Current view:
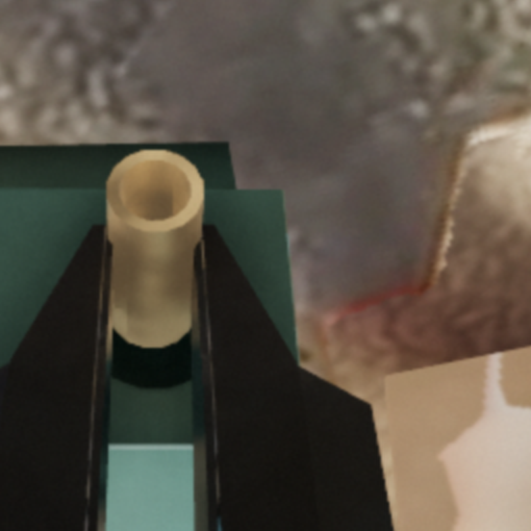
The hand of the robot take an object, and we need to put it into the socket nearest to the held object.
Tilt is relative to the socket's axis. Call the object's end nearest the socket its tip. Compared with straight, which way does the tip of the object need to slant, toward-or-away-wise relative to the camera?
Toward the camera
